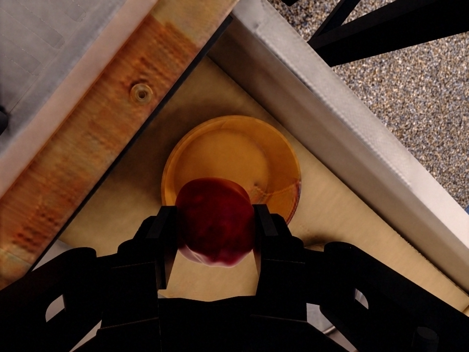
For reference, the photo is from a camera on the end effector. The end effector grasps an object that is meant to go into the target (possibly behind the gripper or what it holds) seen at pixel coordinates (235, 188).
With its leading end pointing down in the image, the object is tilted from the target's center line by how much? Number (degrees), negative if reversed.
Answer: -3

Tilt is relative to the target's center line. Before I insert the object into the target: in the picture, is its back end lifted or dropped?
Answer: Dropped

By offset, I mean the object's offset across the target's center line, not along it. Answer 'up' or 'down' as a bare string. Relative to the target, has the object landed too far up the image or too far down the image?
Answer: down

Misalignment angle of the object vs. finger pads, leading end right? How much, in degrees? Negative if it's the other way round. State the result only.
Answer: -8
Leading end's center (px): [212, 211]
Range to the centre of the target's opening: 18.3 cm
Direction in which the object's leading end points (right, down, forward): [-0.18, -0.24, 0.96]
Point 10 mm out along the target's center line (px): [239, 192]
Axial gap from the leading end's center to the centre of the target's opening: 7.6 mm
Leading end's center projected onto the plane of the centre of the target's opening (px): [209, 207]
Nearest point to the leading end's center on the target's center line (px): [238, 191]
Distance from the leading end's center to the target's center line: 18.0 mm
